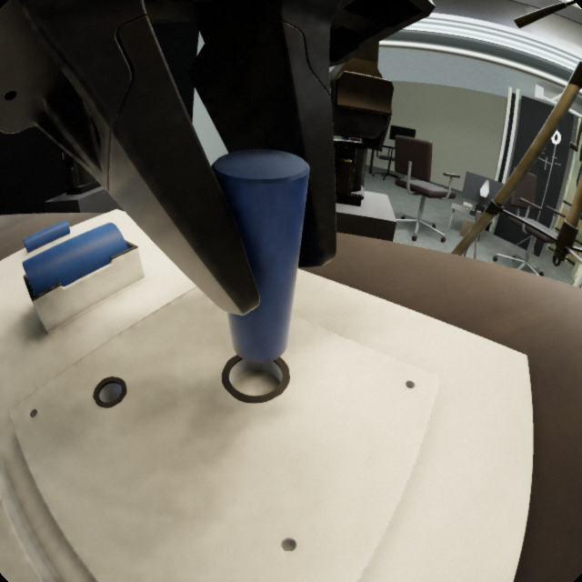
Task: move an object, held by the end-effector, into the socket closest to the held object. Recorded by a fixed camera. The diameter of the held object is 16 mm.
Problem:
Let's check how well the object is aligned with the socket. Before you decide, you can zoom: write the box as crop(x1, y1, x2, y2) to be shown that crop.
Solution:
crop(80, 140, 430, 490)
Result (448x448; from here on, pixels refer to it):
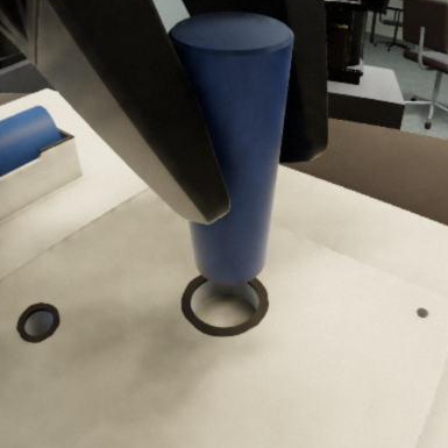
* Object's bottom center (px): [230, 254]
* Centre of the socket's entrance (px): [224, 299]
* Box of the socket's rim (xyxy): [190, 274, 259, 327]
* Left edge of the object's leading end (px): [193, 256]
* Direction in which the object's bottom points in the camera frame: [-0.08, 0.70, 0.71]
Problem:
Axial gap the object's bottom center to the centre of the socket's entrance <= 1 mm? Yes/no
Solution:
No
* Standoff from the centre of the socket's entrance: 15.8 mm
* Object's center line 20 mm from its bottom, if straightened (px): [227, 175]
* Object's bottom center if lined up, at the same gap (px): [221, 253]
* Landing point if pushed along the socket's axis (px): [232, 300]
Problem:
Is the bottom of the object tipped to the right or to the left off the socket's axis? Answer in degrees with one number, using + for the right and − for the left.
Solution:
0
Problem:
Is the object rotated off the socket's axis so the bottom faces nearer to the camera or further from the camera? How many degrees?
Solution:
12 deg further
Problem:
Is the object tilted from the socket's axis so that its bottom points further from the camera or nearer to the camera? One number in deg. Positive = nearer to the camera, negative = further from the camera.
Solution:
-12
